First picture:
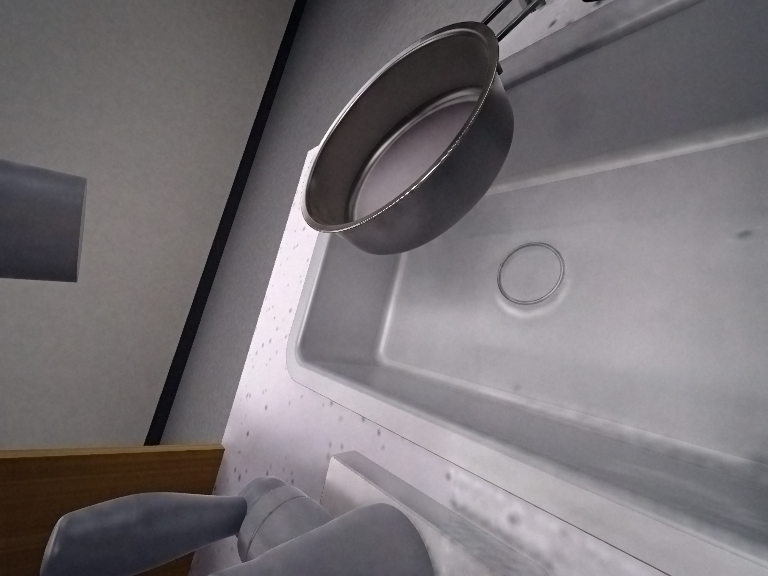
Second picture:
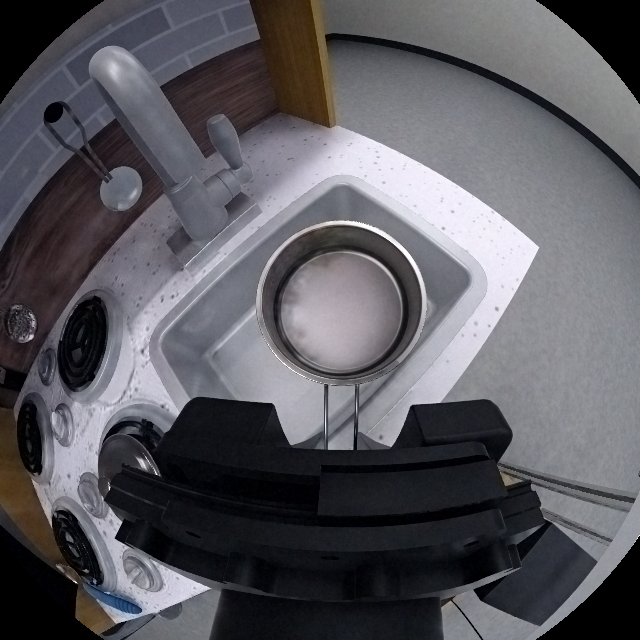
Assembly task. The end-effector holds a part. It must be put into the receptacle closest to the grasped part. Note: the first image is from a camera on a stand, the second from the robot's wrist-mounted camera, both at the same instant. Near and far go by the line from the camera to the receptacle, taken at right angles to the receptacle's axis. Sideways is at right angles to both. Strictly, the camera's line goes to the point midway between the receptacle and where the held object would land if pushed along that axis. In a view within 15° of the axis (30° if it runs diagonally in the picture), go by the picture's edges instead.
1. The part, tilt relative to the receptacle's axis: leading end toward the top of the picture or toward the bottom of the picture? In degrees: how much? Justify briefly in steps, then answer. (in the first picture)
Leading end at (419, 174)
20 mm back along its center line: (393, 144)
If it were straight, that would be at (390, 150)
The difference has a component of 7.0 px toward the top of the picture
At about 2.52 px/mm, that's 7.0 / 2.52 = 2.8 mm
Its rear end leans asin(2.8 / 20) = 8° that way, so its leading end points toward the bottom of the picture
Final answer: Down, 8°

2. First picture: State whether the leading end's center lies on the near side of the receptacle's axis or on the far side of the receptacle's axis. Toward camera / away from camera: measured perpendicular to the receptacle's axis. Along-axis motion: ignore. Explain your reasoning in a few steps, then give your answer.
The first picture: leading end at (419, 174), receptacle at (458, 235)
The second picture: leading end at (341, 308), receptacle at (306, 309)
Let g be the gap along the axis, d the offset away from the first picture's camera, and s the offset downward in the first picture
s ≈ -10.7 mm
In the first picture it looks 31.5 mm out along the axis: 0.67 g + 0.74 d + 0.04 s = 31.5
In the second picture it looks 21.0 mm across the axis (right is positive): 0.95 d + 0.32 s = 21.0
Solving: g = 19.3 mm, d = 25.7 mm
Final answer: Far side

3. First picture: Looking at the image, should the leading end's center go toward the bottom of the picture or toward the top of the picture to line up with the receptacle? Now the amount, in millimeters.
Down, 10.7 mm

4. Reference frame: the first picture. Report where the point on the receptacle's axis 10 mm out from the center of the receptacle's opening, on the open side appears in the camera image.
(446, 226)

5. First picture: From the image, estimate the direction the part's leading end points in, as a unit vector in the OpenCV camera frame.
[0.63, 0.41, 0.66]

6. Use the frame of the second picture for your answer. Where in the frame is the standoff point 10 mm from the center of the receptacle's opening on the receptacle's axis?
(303, 304)

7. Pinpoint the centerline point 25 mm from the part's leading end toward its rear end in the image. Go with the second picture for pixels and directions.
(341, 298)

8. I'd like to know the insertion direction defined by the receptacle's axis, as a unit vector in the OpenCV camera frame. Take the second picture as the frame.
[0.13, 0.32, 0.94]

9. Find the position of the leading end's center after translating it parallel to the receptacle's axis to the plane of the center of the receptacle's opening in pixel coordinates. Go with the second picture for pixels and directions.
(342, 317)

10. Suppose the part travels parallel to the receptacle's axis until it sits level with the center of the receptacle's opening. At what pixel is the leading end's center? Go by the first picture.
(443, 194)
